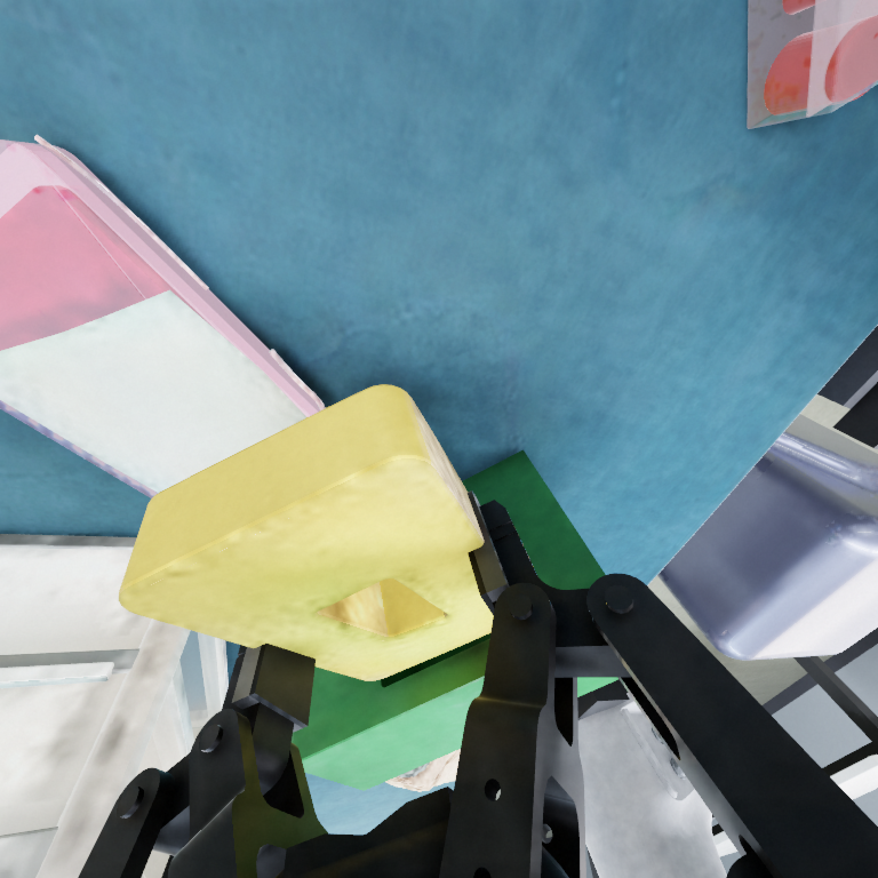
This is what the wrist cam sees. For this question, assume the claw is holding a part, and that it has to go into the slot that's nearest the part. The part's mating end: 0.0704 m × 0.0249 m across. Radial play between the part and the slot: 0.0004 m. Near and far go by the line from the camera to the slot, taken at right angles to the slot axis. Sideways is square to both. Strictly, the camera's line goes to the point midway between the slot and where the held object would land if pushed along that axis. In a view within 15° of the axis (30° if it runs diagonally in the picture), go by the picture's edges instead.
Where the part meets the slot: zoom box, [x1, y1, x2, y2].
[120, 350, 630, 860]
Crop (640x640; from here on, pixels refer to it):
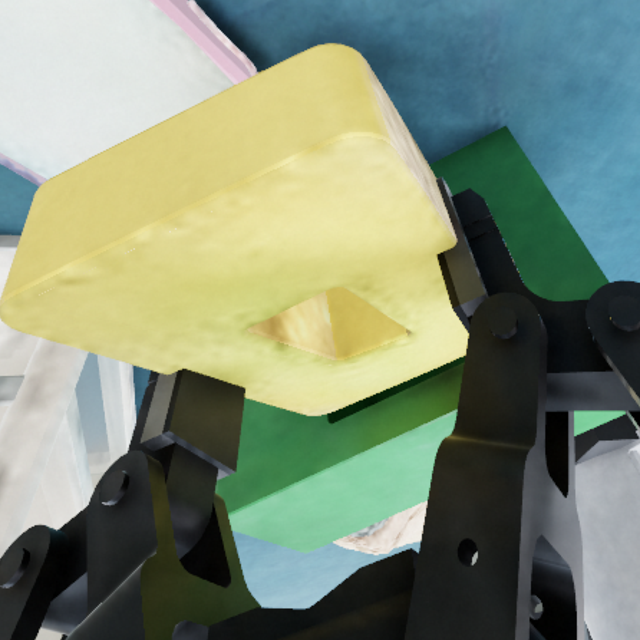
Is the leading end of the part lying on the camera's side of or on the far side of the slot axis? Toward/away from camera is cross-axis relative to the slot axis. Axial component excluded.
camera's side
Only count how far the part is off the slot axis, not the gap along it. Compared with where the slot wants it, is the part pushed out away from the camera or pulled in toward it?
Pulled in
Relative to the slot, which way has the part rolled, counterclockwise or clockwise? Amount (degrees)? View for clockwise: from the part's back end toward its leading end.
1° clockwise
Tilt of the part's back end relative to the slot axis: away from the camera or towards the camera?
towards
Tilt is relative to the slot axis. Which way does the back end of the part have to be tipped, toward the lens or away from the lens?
Away from the lens
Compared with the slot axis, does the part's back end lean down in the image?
yes
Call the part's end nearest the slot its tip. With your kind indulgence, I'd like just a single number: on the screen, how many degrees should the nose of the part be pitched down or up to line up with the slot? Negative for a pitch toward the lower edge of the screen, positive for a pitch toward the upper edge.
-4°
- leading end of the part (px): (407, 337)
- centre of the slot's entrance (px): (414, 344)
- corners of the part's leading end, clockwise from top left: (320, 337), (478, 265), (508, 338), (331, 415)
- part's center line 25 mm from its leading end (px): (376, 315)
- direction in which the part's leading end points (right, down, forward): [0.37, 0.59, 0.72]
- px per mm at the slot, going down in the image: 3.1
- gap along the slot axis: 10.1 mm
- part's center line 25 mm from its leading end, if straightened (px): (371, 301)
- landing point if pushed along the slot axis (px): (420, 350)
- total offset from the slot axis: 3.3 mm
